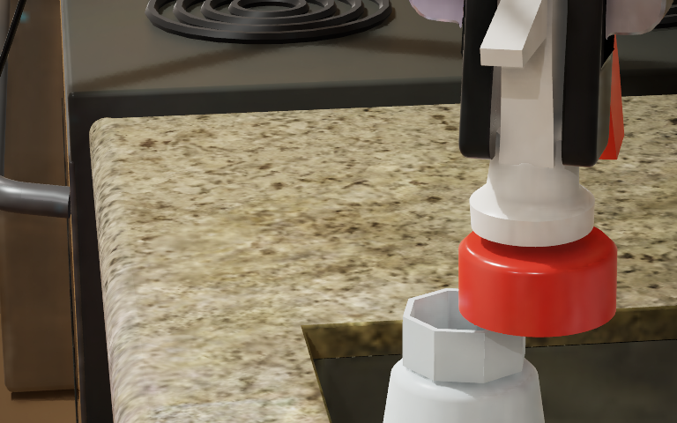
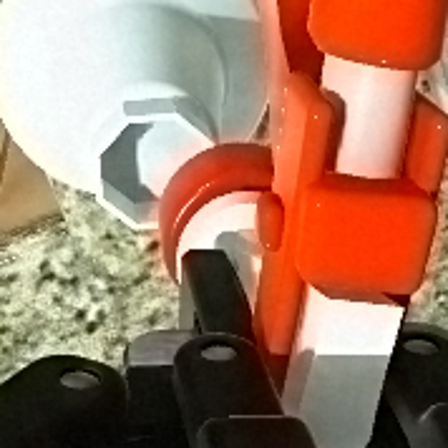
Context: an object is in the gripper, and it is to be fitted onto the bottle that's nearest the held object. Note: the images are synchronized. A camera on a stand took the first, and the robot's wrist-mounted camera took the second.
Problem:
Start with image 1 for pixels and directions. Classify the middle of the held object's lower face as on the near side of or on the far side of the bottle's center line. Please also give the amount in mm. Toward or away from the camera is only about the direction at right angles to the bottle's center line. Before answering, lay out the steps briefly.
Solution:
Image 1: leading end at (537, 306), bottle at (465, 310)
Image 2: leading end at (235, 215), bottle at (155, 172)
Let g be the gap along the axis, d the offset away from image 1's camera, and s the offset to the right in image 1
s ≈ 15.3 mm
In image 1 it looks 0.9 mm out along the axis: 0.93 g + 0.36 d - 0.01 s = 0.9
In image 2 it looks 12.1 mm out along the axis: 0.37 g - 0.93 d + 0.04 s = 12.1
Solving: g = 5.1 mm, d = -10.3 mm
Answer: 10.3 mm to the near side
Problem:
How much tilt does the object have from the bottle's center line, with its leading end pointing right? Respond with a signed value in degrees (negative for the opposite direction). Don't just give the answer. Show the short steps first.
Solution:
Leading end at (537, 306)
50 mm back along its center line: (539, 78)
If it were straight, that would be at (541, 77)
The difference has a component of 2.2 px left
At about 4.94 px/mm, that's 2.2 / 4.94 = 0.4 mm
Its rear end leans asin(0.4 / 50) = 0° that way
Answer: 0
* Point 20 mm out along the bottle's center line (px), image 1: (465, 222)
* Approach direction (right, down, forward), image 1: [0.01, 0.95, 0.32]
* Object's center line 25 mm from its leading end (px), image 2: (254, 272)
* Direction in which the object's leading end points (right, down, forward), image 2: [0.01, -0.42, 0.91]
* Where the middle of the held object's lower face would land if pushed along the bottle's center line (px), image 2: (232, 206)
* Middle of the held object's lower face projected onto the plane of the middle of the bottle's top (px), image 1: (536, 329)
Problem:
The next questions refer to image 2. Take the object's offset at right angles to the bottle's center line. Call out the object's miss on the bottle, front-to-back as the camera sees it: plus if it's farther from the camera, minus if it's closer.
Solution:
+12.3 mm
